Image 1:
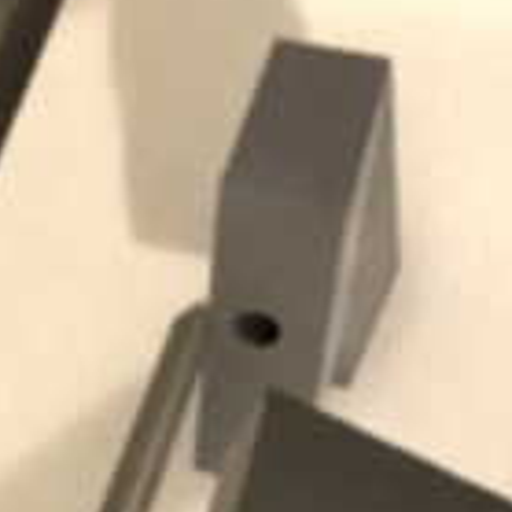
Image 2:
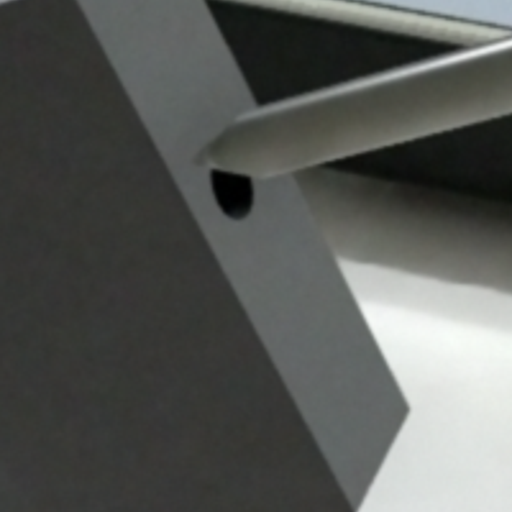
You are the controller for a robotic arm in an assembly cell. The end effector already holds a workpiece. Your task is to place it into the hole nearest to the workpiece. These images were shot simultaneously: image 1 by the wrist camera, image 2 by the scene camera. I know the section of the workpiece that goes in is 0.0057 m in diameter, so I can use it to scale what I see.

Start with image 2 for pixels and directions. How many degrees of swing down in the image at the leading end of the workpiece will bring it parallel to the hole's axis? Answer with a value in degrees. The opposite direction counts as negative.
-1

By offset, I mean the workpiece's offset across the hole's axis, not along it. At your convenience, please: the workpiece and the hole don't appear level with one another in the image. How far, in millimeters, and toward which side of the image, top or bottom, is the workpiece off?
Toward the top, 2.7 mm

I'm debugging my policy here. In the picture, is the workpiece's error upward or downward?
Upward

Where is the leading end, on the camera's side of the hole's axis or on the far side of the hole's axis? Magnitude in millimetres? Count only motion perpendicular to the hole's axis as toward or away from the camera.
camera's side, 8.9 mm

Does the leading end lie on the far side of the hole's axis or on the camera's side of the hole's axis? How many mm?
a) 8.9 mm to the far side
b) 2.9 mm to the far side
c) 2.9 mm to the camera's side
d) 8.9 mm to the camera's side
d
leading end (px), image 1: (205, 295)
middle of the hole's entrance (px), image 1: (257, 328)
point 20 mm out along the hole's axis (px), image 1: (223, 435)
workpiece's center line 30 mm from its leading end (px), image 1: (143, 457)
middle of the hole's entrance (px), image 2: (232, 185)
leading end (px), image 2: (186, 163)
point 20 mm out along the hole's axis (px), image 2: (430, 138)
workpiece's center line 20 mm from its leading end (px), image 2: (391, 107)
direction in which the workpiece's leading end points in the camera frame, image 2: [-0.87, 0.17, 0.46]
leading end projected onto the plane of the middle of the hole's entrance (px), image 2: (166, 167)
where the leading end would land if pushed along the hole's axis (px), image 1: (209, 285)
